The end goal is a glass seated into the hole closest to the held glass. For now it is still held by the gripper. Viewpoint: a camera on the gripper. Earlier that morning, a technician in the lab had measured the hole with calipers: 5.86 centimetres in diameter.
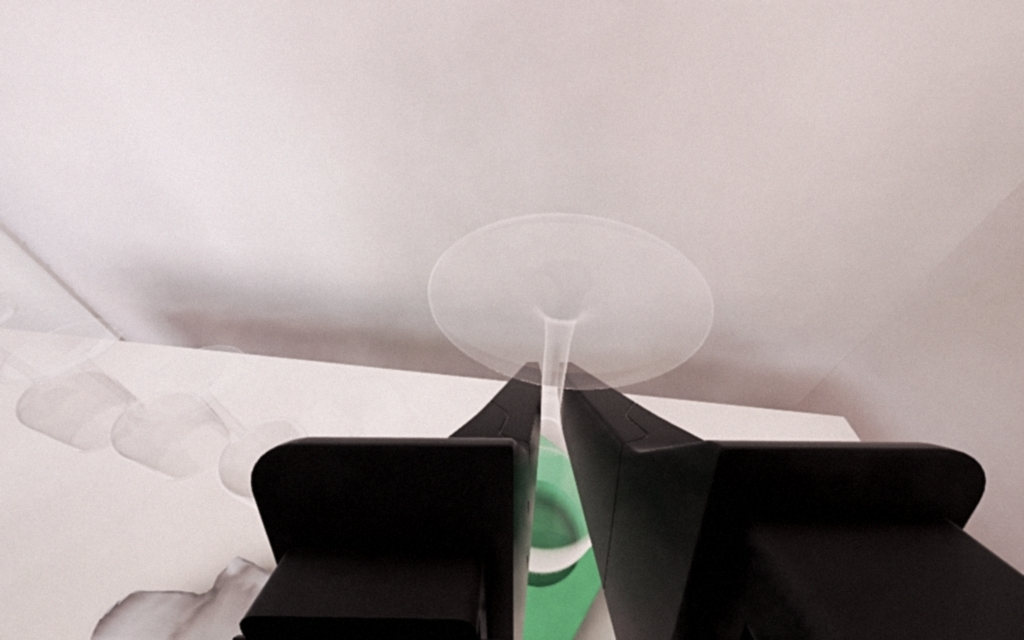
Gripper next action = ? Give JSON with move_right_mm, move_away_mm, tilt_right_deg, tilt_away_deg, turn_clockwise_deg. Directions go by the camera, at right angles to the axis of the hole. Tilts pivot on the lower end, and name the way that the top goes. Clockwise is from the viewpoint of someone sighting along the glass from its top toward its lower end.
{"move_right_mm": 0.7, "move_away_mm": 9.6, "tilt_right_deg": 0, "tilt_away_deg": 1, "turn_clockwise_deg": 0}
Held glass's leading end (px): [538, 503]
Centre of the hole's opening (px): [536, 527]
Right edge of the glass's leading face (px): [597, 516]
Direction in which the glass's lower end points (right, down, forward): [0.01, 0.73, 0.68]
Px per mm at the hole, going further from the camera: 1.8
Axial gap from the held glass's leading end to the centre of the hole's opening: 66.5 mm
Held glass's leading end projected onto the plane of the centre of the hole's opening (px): [533, 545]
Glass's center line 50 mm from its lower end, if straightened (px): [545, 453]
